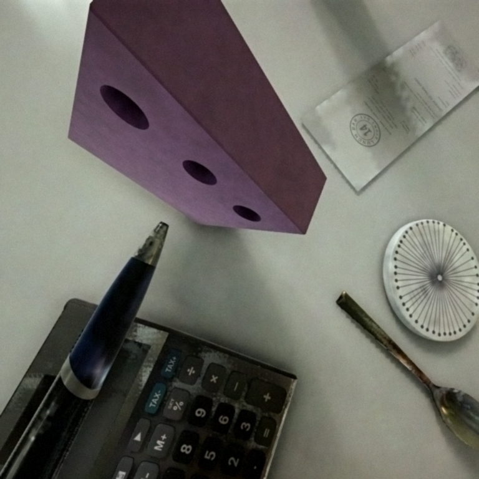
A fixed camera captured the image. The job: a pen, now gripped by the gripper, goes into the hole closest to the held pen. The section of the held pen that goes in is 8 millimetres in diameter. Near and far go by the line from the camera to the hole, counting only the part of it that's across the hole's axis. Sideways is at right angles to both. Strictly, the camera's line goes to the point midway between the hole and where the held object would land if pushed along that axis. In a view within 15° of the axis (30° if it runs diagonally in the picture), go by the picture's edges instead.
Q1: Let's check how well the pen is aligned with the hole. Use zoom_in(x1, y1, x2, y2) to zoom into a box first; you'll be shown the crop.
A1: zoom_in(80, 110, 270, 300)
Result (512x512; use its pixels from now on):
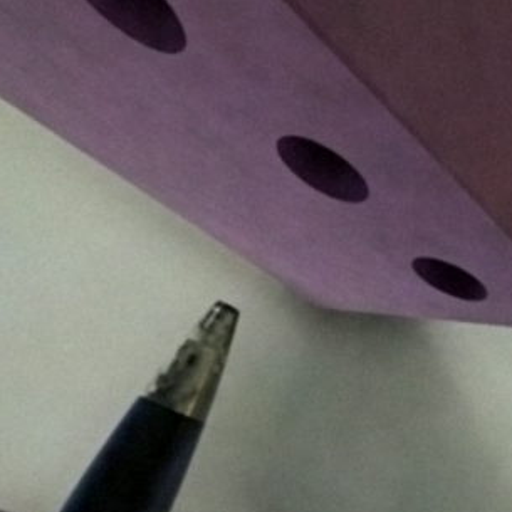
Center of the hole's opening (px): [322, 171]
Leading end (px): [228, 306]
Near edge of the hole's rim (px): [334, 151]
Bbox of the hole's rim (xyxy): [276, 135, 368, 202]
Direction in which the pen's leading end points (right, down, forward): [0.39, -0.89, 0.24]
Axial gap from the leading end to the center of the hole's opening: 21 mm
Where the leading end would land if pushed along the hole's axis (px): [303, 173]
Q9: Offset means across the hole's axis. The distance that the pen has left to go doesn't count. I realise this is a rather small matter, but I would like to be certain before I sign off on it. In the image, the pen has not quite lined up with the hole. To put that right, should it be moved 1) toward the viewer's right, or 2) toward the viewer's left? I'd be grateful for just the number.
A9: 1
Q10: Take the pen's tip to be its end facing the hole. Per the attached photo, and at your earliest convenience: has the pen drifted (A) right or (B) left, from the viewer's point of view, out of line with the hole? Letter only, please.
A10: B
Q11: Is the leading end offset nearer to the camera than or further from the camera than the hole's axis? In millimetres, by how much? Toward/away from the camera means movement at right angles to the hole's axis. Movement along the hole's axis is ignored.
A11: Further, 4 mm
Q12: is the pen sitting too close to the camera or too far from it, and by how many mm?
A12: too far from the camera, 4 mm
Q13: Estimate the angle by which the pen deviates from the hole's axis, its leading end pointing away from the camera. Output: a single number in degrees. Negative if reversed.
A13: 1
